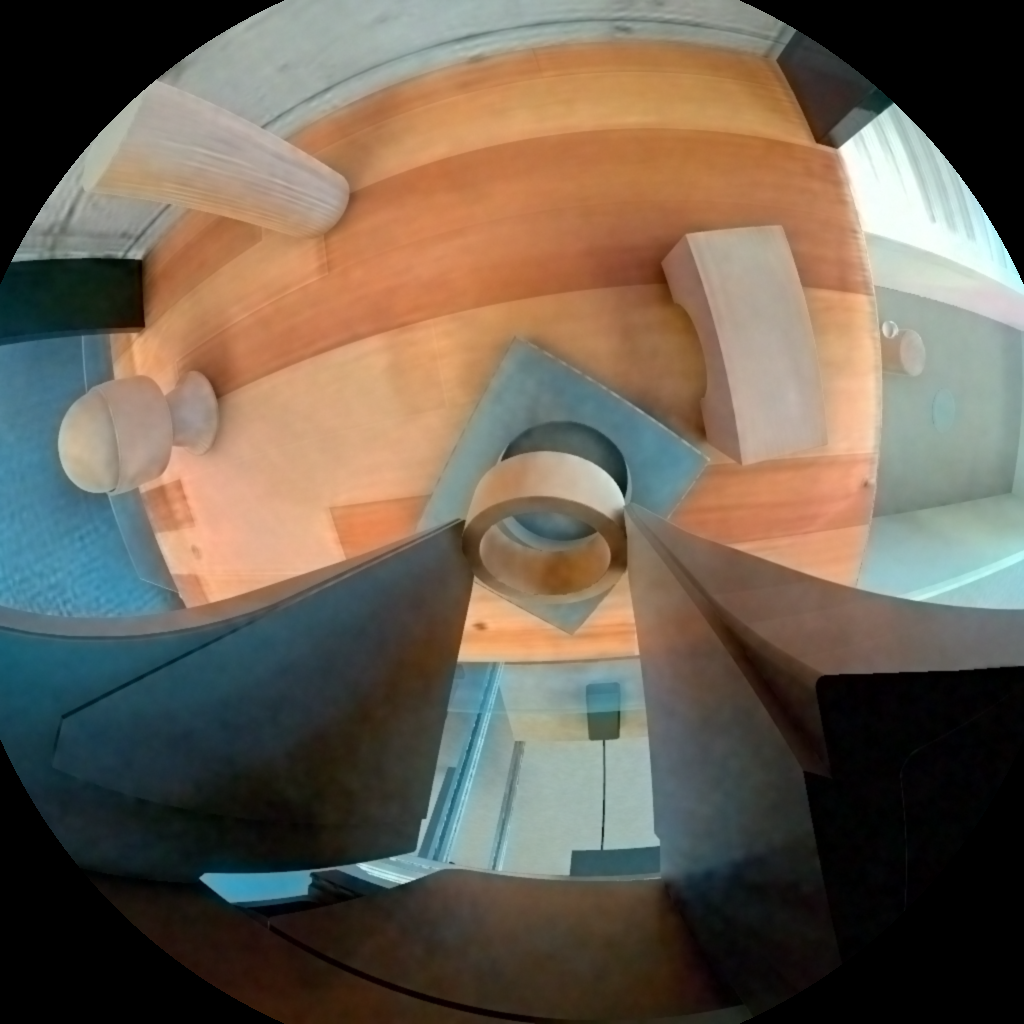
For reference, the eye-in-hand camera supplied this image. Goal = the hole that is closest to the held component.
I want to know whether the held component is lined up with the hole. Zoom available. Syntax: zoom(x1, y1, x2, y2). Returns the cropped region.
zoom(430, 360, 730, 660)
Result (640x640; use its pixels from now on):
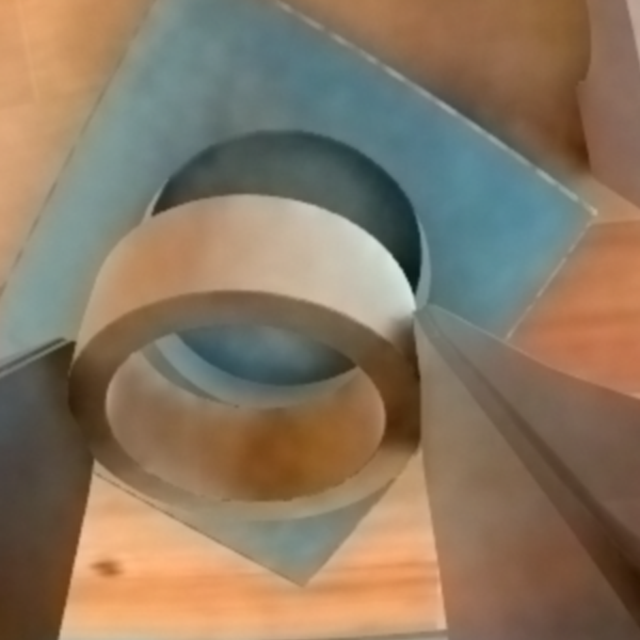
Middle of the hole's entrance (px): [280, 278]
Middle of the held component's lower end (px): [252, 327]
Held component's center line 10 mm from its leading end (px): [247, 389]
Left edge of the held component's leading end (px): [92, 308]
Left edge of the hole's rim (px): [134, 256]
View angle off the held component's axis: 45°
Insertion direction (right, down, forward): [0.16, -0.36, 0.92]
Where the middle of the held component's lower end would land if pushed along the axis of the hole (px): [259, 292]
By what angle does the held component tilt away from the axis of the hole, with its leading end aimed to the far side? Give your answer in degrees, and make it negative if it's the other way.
-23
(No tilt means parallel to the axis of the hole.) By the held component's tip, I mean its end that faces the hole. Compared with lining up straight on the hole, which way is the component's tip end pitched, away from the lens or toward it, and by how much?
Toward the lens, 23°
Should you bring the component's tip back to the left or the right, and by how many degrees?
The right, 4°
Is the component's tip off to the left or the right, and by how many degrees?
The left, 4°
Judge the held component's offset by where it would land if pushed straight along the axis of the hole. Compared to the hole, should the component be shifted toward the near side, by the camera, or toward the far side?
Toward the near side, 2 mm.
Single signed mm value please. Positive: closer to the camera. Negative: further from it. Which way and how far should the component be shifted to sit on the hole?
2
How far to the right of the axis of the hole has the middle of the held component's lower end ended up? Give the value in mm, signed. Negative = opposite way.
-3
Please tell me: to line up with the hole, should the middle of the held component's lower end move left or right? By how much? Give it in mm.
3 mm right
